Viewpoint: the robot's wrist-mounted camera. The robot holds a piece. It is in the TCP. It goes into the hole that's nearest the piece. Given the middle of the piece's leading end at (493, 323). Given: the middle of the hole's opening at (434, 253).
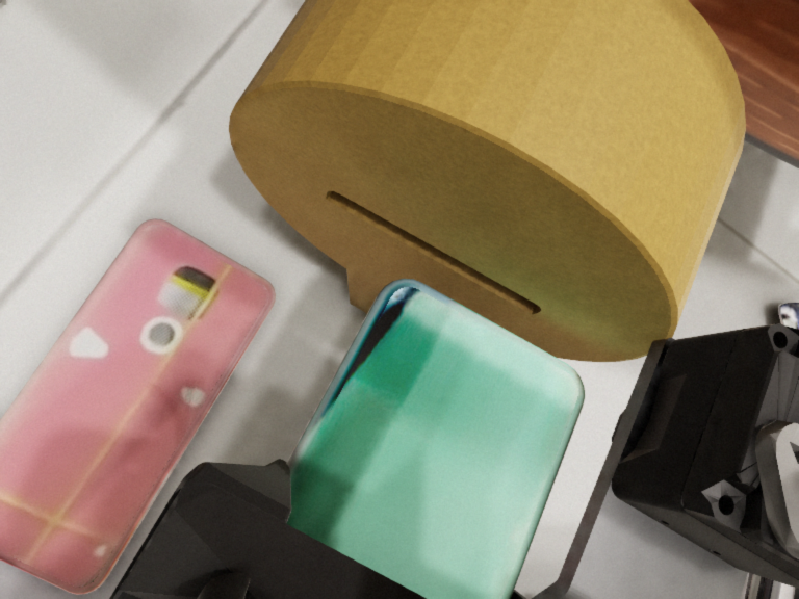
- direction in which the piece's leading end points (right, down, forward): [0.44, -0.84, 0.33]
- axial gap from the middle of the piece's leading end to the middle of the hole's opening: 10.1 mm
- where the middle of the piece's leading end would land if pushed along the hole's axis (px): (504, 298)
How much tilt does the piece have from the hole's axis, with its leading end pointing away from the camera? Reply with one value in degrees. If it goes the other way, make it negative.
4
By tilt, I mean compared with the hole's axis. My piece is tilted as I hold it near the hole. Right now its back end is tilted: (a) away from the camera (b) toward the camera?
b
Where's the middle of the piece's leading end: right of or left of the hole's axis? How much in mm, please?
right, 28.3 mm
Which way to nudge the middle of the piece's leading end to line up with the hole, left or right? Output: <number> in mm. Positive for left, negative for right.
28.3
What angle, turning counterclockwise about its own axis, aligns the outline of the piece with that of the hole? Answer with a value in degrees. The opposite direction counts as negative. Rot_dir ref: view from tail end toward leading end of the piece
-1
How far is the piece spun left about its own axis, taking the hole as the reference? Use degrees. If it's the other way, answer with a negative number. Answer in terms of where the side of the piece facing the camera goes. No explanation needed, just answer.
1
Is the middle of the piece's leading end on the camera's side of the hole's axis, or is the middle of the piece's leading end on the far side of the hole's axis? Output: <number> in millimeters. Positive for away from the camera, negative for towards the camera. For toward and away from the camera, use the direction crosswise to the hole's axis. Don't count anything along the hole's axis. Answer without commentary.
10.3
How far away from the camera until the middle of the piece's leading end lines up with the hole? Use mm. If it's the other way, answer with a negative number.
-10.3
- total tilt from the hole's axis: 4°
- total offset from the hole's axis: 30.2 mm
